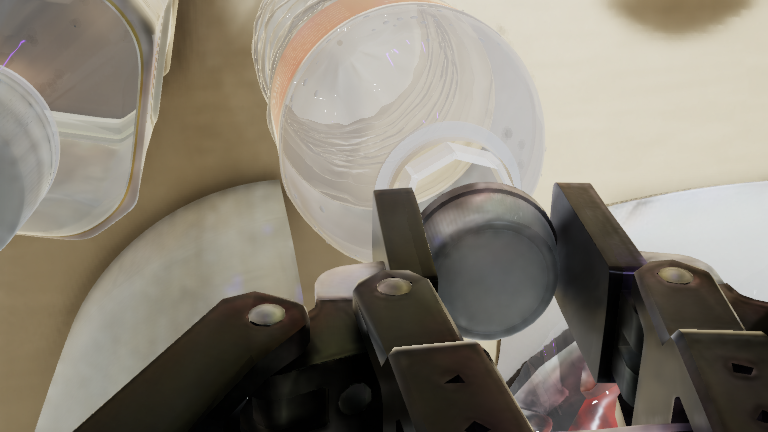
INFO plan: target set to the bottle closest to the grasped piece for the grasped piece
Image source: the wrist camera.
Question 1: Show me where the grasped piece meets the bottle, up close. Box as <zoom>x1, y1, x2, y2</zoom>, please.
<zoom>290, 50, 610, 370</zoom>
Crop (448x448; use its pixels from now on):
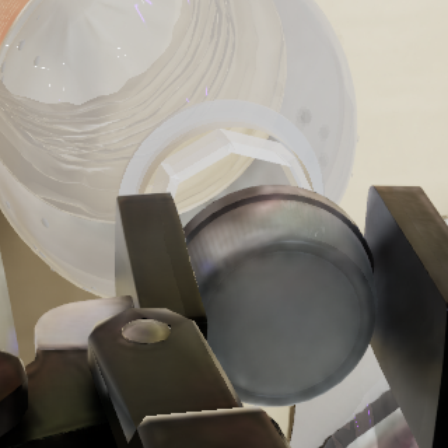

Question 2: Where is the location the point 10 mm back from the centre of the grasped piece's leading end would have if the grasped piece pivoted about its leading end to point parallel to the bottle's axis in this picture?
(287, 314)

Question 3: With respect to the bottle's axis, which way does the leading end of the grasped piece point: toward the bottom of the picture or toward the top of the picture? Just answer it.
up

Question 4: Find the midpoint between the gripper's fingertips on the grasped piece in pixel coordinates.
(263, 255)

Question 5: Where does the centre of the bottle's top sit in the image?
(237, 227)

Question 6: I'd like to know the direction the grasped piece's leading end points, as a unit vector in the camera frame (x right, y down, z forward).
[-0.08, -0.42, 0.91]

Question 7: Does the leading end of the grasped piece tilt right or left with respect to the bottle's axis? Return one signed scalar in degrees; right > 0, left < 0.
5

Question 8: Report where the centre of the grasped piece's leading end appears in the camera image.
(266, 285)

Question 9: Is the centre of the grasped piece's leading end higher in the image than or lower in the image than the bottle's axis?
lower

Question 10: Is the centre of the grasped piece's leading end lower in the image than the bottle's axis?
yes

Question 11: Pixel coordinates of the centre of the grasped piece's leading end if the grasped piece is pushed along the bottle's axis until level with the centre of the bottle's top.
(258, 273)

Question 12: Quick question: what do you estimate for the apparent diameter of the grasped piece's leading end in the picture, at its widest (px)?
214 px

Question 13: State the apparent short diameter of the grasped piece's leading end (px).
190 px

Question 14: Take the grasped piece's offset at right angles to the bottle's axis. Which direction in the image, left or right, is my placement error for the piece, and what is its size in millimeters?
Right, 3.2 mm

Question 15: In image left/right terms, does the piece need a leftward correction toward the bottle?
Yes
